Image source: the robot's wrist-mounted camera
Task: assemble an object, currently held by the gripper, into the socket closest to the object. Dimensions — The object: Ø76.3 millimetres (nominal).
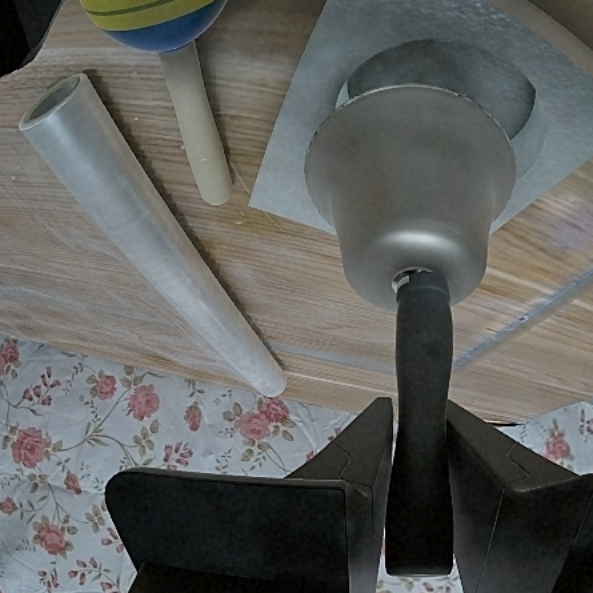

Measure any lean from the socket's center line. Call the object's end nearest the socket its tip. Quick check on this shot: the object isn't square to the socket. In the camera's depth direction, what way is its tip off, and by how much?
Away from the camera, 8°

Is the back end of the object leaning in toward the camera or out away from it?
toward

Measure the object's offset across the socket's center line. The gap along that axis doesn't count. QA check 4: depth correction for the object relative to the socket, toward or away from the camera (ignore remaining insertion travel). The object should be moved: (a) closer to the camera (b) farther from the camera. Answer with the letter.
a

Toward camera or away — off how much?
11.0 mm away from the camera.

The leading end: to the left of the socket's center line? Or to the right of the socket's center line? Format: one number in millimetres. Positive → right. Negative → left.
-9.3

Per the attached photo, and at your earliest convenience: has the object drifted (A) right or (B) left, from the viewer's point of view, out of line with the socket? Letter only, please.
B

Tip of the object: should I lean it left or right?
Right.

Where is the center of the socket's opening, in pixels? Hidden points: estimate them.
[440, 132]

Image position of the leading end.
[410, 177]

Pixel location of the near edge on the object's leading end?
[413, 81]

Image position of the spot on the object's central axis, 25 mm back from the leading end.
[413, 222]

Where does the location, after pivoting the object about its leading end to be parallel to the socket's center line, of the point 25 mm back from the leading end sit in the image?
[405, 229]

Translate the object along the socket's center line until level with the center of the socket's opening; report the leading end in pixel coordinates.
[413, 151]
